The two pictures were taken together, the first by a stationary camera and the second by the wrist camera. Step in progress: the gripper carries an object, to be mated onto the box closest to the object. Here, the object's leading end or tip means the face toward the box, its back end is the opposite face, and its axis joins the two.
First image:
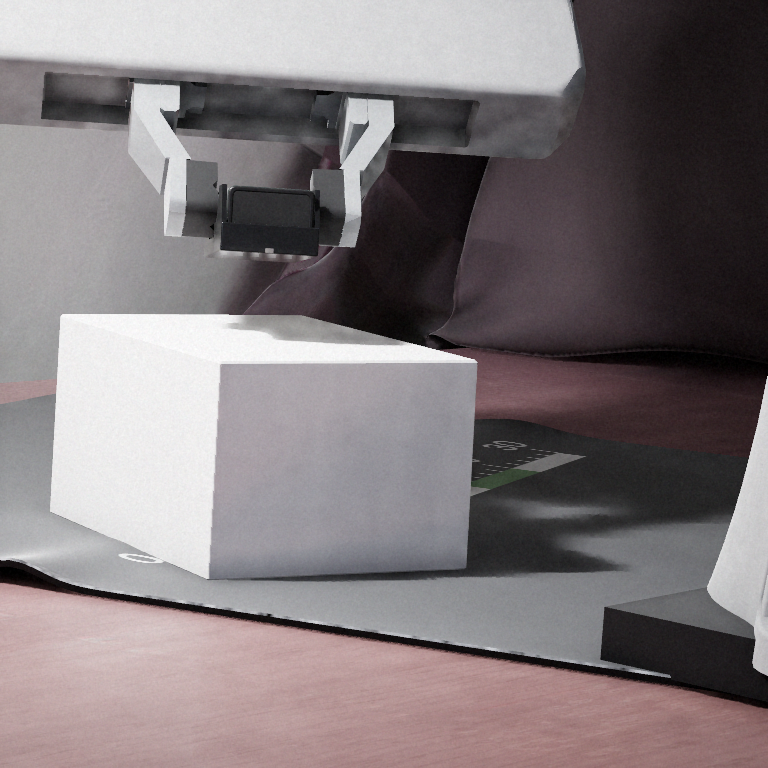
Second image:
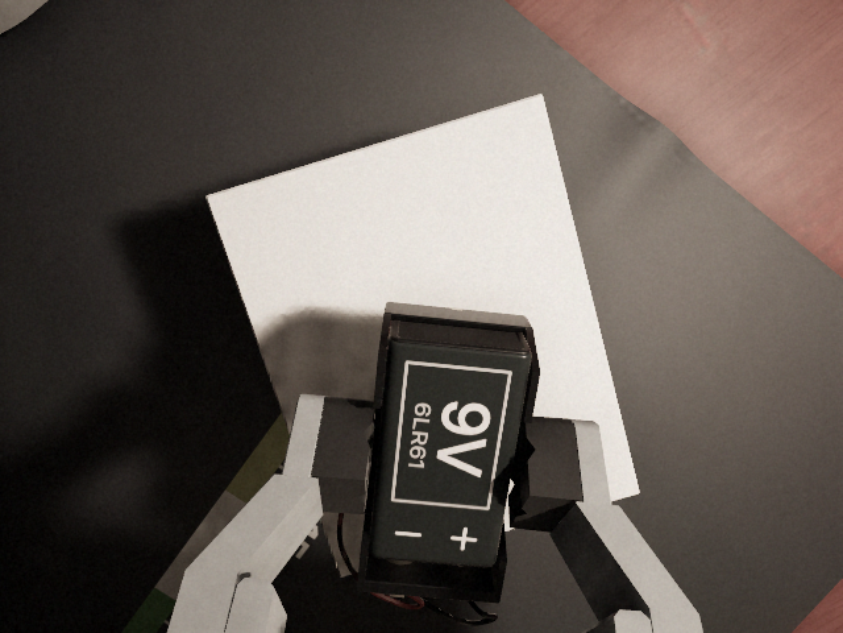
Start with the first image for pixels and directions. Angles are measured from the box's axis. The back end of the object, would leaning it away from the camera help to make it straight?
No
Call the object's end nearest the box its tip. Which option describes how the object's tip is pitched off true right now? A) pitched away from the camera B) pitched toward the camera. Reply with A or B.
B
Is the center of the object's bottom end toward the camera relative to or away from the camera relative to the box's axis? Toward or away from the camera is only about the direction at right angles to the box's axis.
away
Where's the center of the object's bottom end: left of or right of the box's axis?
left
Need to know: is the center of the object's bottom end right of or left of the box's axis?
left
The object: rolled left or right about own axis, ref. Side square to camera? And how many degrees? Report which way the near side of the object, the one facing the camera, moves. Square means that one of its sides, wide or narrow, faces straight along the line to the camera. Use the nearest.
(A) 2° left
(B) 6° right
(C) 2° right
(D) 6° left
B
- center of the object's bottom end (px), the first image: [259, 256]
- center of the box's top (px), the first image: [263, 336]
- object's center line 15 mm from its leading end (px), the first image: [262, 207]
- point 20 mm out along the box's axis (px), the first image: [268, 269]
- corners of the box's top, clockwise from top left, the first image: [58, 313], [302, 314], [479, 360], [219, 361]
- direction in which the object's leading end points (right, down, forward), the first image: [-0.05, 1.00, 0.00]
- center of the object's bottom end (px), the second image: [440, 427]
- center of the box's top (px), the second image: [434, 353]
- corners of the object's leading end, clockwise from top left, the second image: [386, 300], [525, 314], [488, 537], [365, 527]
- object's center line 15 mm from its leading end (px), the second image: [443, 464]
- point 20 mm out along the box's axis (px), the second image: [437, 374]
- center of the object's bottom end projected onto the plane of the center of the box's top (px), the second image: [436, 395]
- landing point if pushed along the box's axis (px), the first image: [254, 331]
